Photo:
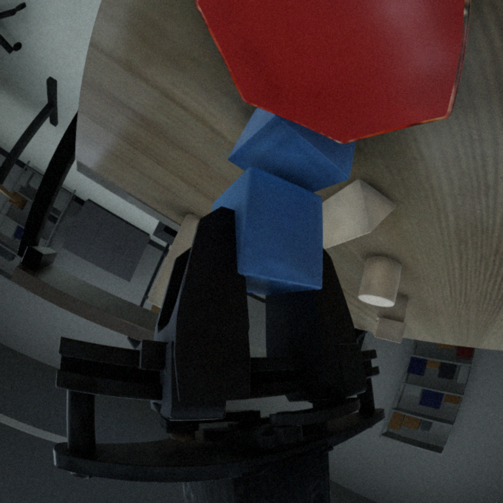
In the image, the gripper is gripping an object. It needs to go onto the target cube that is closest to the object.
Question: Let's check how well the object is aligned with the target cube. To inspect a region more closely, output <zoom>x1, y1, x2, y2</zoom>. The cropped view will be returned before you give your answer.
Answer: <zoom>90, 60, 380, 350</zoom>
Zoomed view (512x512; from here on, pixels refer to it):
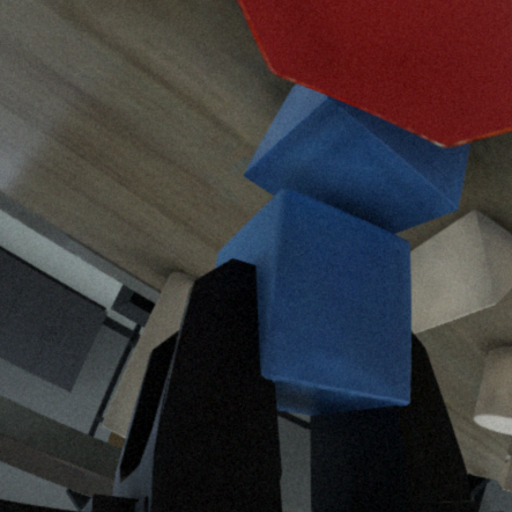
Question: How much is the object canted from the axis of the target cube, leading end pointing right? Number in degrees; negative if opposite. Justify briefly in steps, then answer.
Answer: Leading end at (309, 245)
20 mm back along its center line: (301, 346)
If it were straight, that would be at (271, 339)
The difference has a component of 30.3 px right
At about 5.71 px/mm, that's 30.3 / 5.71 = 5.3 mm
Its tail end leans asin(5.3 / 20) = 15° that way, so its leading end points left
Answer: -15
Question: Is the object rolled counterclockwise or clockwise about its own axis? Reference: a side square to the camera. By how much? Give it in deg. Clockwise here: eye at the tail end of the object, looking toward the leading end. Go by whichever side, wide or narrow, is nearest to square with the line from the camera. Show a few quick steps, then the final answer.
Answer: Across its leading end, its midline runs from (245, 222) to (364, 266)
Square to the camera, that would run from (238, 240) to (379, 251)
So it's rolled about 30° clockwise
Answer: clockwise, 30 deg
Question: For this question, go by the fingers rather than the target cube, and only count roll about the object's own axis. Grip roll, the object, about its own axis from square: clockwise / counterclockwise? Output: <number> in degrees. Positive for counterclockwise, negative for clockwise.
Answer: 1
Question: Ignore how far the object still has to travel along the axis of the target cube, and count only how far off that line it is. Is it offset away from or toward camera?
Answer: Away
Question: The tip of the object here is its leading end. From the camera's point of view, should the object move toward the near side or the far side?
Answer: Toward the near side.
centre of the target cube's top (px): (343, 189)
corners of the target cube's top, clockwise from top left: (240, 175), (326, 97), (459, 210), (352, 251)
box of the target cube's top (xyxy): [240, 97, 459, 251]
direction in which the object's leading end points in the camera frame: [0.09, -0.95, 0.28]
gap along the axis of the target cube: 7.7 mm
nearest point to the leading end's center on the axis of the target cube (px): (329, 222)
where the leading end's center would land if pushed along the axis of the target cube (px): (321, 213)
